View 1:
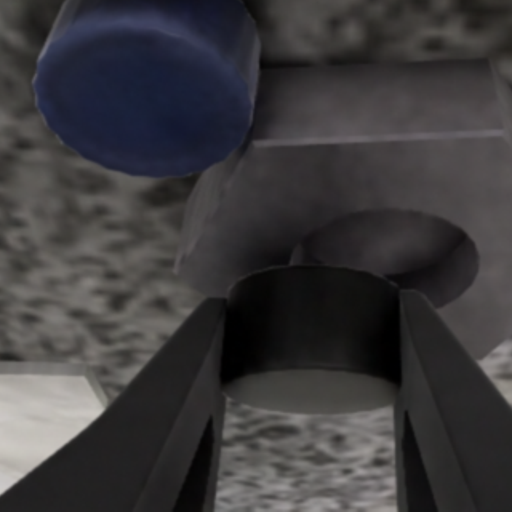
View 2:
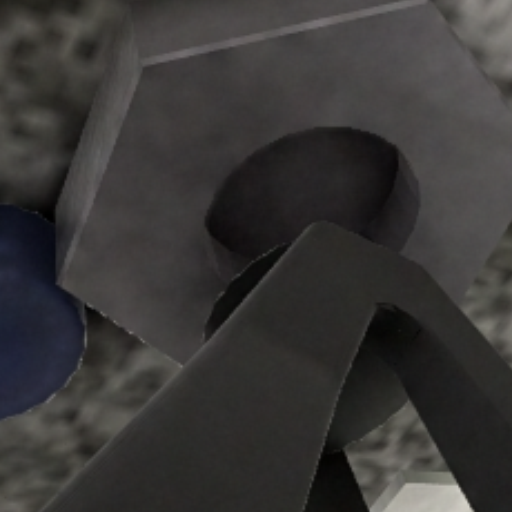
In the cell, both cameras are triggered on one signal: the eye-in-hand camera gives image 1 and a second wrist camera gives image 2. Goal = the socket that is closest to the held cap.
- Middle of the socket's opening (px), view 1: (384, 268)
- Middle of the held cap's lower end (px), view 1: (315, 295)
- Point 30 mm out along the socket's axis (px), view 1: (394, 494)
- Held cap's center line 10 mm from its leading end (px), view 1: (313, 370)
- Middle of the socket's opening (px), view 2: (314, 221)
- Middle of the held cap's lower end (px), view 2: (296, 304)
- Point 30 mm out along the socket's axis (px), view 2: (398, 436)
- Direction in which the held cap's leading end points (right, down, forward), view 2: [-0.42, -0.57, 0.71]
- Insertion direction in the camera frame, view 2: [-0.24, -0.51, 0.83]
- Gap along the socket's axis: 4 mm
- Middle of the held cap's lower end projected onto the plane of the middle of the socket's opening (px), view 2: (289, 283)
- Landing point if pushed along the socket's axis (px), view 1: (316, 273)
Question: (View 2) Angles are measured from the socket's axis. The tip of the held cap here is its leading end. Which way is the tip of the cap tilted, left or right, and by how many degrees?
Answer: Left, 9 degrees
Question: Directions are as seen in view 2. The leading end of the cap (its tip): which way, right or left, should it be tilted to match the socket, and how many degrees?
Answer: Right, 9°
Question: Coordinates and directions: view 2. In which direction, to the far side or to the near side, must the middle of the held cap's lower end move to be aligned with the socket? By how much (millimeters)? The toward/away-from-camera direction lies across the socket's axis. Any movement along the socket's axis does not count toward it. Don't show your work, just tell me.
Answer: Near side, 8 mm
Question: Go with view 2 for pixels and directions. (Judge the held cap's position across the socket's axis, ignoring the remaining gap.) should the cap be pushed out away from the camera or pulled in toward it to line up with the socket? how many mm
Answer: pulled in toward the camera, 8 mm
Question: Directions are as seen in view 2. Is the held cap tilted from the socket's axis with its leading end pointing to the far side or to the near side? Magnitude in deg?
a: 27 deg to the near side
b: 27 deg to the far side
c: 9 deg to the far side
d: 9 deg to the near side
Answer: d
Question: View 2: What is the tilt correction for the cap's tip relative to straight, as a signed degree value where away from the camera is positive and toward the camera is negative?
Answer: +9°
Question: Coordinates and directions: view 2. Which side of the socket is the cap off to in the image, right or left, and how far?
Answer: Left, 5 mm
